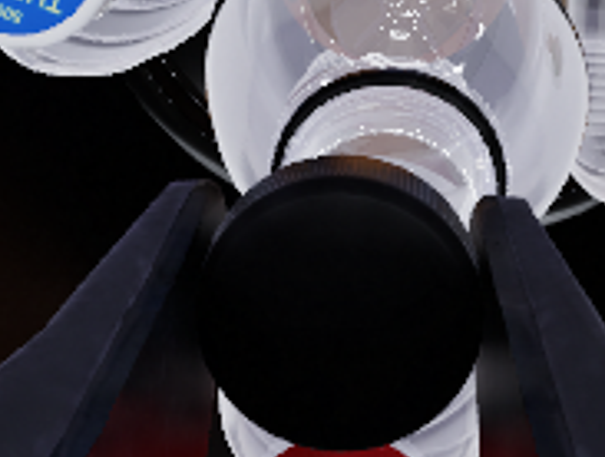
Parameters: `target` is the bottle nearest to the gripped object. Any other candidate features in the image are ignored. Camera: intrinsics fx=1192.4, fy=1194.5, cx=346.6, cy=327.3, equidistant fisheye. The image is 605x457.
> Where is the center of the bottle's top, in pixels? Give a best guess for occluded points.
(384, 219)
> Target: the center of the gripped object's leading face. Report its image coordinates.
(343, 288)
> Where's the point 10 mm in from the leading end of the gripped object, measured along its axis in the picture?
(339, 318)
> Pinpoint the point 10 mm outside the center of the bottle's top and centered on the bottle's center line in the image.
(382, 253)
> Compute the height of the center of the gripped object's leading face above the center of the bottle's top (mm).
15.2
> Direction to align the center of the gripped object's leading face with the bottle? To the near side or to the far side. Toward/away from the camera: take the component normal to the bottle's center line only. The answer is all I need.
Near side
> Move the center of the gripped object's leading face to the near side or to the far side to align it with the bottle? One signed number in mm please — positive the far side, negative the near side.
-2.4
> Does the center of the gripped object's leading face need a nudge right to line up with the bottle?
Yes
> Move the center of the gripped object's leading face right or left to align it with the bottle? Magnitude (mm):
3.8 mm right
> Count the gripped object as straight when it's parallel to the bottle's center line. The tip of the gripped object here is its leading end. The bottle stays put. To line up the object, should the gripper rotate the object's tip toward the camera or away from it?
Rotate the tip 8.1° toward the camera.
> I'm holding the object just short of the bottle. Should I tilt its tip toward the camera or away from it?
Toward the camera.
